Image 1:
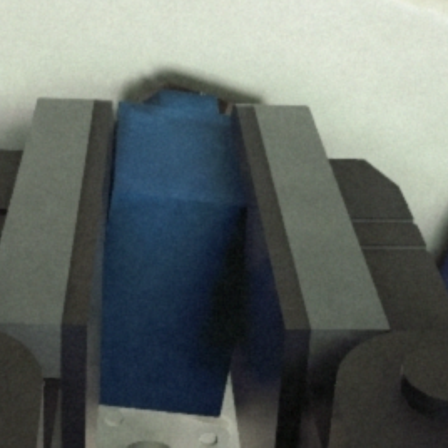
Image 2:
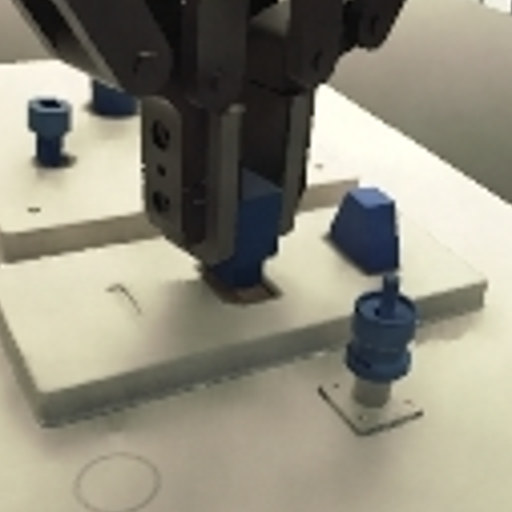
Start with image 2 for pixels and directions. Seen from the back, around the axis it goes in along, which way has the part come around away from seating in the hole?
Counterclockwise
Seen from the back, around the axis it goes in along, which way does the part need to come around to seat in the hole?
Clockwise
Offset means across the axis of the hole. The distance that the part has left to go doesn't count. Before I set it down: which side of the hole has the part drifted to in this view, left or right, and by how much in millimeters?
Left, 1 millimeter
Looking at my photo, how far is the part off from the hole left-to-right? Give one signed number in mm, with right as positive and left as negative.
-1 mm
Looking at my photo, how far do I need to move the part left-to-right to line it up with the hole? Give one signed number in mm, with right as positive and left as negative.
+1 mm
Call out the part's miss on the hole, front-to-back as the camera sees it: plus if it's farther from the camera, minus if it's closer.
+1 mm
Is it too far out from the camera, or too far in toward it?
Too far out from the camera, 1 mm.
